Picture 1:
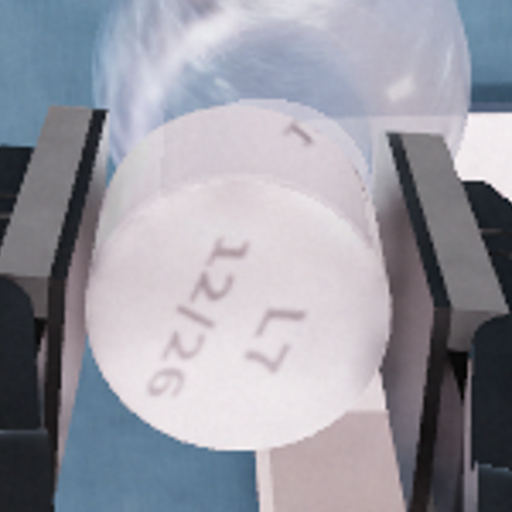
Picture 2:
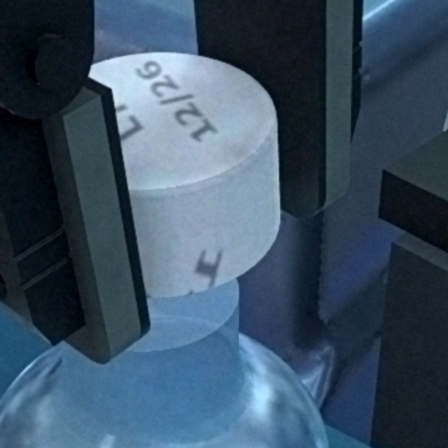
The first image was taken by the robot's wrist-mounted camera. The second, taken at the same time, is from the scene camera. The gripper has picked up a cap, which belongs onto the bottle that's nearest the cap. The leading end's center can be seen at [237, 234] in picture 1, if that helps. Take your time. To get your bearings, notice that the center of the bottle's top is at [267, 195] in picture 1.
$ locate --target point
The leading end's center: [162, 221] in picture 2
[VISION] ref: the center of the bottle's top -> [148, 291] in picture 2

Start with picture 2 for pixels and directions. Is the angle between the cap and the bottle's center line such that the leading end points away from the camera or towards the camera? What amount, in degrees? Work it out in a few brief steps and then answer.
Leading end at [162, 221]
10 mm back along its center line: [155, 160]
If it were straight, that would be at [159, 158]
The difference has a component of 2.3 px towards the camera
At about 4.06 px/mm, that's 2.3 / 4.06 = 0.6 mm
Its tail end leans asin(0.6 / 10) = 3° that way, so its leading end points away from the camera
Final answer: Away, 3 degrees
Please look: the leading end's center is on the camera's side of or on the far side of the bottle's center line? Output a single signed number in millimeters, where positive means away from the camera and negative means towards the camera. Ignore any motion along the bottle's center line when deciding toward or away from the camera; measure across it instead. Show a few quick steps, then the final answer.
Picture 2: leading end at [162, 221], bottle at [148, 291]
Picture 1: leading end at [237, 234], bottle at [267, 195]
Let g be the gap along the axis, d the offset away from picture 2's camera, and s the offset to the right in picture 2
s ≈ 2.6 mm
In picture 2 it looks 9.4 mm out along the axis: 0.79 g + 0.61 d - 0.01 s = 9.4
In picture 1 it looks -3.0 mm across the axis (right is positive): -0.64 d - 0.77 s = -3.0
Solving: g = 10.7 mm, d = 1.6 mm
Final answer: 1.6
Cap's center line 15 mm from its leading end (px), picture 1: [236, 310]
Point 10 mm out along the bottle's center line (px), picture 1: [262, 238]
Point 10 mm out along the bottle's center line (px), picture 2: [144, 233]
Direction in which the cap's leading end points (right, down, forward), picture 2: [0.01, 0.70, 0.72]
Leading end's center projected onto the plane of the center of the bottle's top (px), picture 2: [166, 284]
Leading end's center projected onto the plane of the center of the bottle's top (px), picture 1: [244, 188]
